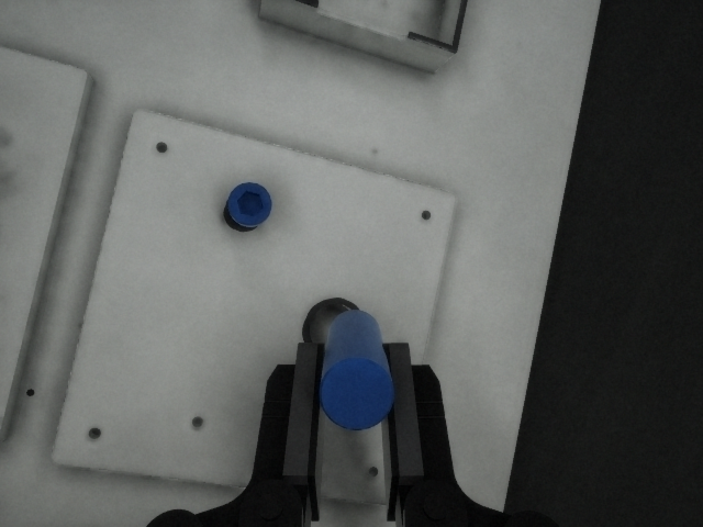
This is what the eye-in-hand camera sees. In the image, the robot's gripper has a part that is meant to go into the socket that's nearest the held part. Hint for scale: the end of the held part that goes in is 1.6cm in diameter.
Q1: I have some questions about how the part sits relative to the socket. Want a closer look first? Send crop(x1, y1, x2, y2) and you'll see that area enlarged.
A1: crop(270, 240, 460, 430)
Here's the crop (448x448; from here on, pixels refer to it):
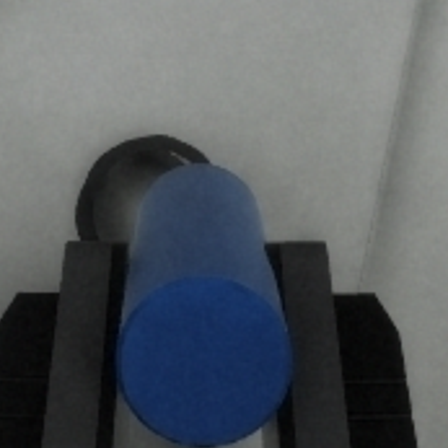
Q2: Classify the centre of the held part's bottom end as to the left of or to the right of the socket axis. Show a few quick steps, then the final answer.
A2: Leading end at (199, 223), socket at (153, 210)
Gap along the axis ≈ 18.9 mm
Pushed straight in, it lands at (167, 208)
Its miss has a component of 13.8 px right
Scale that way ≈ 6.86 px/mm
Offset = 13.8 / 6.86 = 2.0 mm
Answer: right
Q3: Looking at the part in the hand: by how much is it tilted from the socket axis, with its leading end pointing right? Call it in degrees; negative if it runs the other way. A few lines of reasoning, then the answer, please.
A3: Leading end at (199, 223)
50 mm back along its center line: (200, 363)
If it were straight, that would be at (330, 286)
The difference has a component of 124.1 px left
At about 10.61 px/mm, that's 124.1 / 10.61 = 11.7 mm
Its rear end leans asin(11.7 / 50) = 14° that way, so its leading end points right
Answer: +14
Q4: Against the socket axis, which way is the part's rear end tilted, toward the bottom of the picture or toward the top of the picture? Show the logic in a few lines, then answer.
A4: Leading end at (199, 223)
50 mm back along its center line: (200, 363)
If it were straight, that would be at (330, 286)
The difference has a component of 74.3 px toward the bottom of the picture
At about 11.08 px/mm, that's 74.3 / 11.08 = 6.7 mm
Its rear end leans asin(6.7 / 50) = 8° that way, so its leading end points toward the top of the picture
Answer: down
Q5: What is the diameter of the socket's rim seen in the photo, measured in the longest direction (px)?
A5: 123
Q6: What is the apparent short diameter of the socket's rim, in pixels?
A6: 118
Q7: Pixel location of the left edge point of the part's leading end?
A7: (136, 221)
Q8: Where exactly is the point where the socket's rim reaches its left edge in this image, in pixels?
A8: (92, 212)
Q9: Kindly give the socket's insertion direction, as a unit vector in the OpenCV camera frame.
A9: [-0.23, 0.01, 0.97]
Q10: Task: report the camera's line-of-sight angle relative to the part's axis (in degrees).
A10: 14
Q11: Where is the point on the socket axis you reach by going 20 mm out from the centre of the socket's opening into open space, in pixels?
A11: (185, 227)
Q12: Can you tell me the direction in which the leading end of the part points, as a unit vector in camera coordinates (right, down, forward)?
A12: [0.00, -0.12, 0.99]
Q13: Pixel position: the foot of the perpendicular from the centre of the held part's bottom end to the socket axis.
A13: (183, 226)
